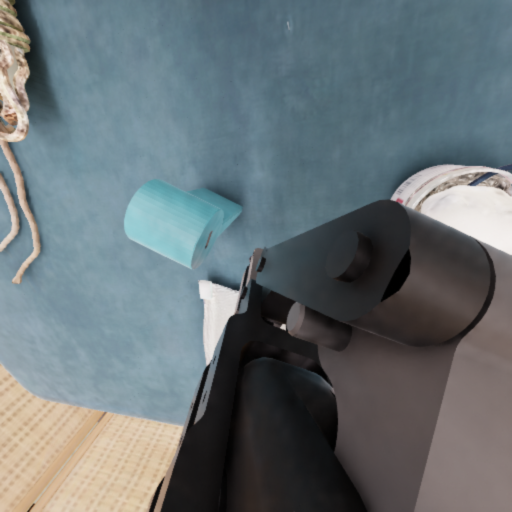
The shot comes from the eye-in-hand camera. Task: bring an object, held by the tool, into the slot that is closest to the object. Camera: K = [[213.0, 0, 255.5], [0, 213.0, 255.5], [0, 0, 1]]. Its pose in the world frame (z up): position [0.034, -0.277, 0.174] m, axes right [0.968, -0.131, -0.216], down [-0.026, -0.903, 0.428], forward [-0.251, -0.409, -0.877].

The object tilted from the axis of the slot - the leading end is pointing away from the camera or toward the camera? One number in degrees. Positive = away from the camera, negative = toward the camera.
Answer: 1
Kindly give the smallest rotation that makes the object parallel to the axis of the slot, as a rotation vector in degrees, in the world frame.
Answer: [0, 0, -1]
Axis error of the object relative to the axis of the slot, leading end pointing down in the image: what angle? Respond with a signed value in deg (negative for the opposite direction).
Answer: 1
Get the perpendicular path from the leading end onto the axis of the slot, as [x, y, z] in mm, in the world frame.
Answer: [1.2, 1.9, 6.0]
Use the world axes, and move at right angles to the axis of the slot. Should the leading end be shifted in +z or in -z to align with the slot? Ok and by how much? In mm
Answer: +z, 6 mm
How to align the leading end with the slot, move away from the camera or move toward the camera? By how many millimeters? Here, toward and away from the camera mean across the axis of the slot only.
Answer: Unclear from this view: somewhere between 10 mm toward and 0 mm. A closer look or another angle would help.
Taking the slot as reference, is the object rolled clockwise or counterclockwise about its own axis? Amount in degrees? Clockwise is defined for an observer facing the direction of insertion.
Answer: Unclear from this view: probably between 6° clockwise and 27° counterclockwise. A closer look or another angle would help.
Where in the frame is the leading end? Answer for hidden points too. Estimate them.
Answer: (249, 258)
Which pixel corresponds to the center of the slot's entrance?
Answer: (208, 240)
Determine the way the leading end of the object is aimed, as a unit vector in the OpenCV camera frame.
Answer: [-0.90, -0.43, 0.02]
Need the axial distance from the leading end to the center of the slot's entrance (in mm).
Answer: 25 mm
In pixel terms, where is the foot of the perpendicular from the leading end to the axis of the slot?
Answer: (248, 259)
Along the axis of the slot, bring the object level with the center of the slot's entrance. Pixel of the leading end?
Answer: (211, 239)
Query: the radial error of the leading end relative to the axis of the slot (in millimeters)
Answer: 6 mm
